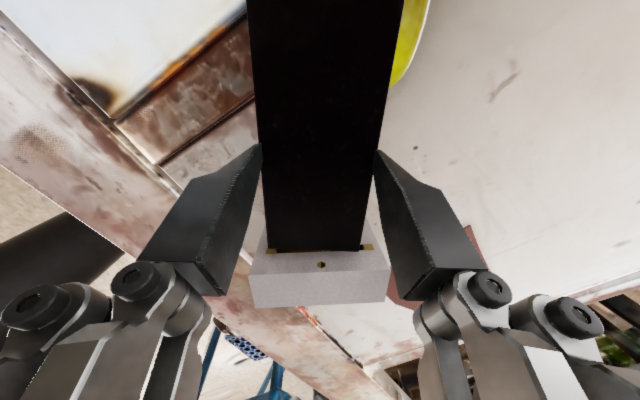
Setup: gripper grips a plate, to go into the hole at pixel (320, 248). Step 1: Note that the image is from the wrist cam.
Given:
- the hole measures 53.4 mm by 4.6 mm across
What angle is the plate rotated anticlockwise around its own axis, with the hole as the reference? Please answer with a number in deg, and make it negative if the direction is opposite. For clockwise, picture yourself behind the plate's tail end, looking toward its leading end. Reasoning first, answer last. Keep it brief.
Across its leading end, its midline runs from (268,247) to (358,250)
Matched to the hole, that would run from (267,248) to (358,249)
So it's rolled about 2° clockwise
Final answer: -2
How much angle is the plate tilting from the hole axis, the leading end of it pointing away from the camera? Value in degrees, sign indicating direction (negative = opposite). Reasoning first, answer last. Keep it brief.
Leading end at (313,248)
50 mm back along its center line: (317,165)
If it were straight, that would be at (311,164)
The difference has a component of 0.4 px nearer to the camera
At about 0.69 px/mm, that's 0.4 / 0.69 = 0.6 mm
Its tail end leans asin(0.6 / 50) = 1° that way, so its leading end points further from the camera
Final answer: 1
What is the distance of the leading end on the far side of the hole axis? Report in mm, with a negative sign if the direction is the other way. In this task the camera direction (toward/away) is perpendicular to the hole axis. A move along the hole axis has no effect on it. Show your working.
Leading end at (313,248), hole at (320,248)
Gap along the axis ≈ 4.2 mm
Pushed straight in, it lands at (313,254)
Its miss has a component of 5.6 px nearer to the camera
Scale that way ≈ 1.16 px/mm
Offset = 5.6 / 1.16 = 4.8 mm
Final answer: -4.8
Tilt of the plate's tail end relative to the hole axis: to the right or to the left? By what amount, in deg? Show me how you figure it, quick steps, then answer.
Leading end at (313,248)
50 mm back along its center line: (317,165)
If it were straight, that would be at (311,164)
The difference has a component of 6.3 px to the right
At about 2.18 px/mm, that's 6.3 / 2.18 = 2.9 mm
Its tail end leans asin(2.9 / 50) = 3° that way, so its leading end points to the left
Final answer: Right, 3°
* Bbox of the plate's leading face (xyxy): [267, 245, 359, 252]
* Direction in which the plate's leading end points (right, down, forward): [-0.05, 0.88, 0.47]
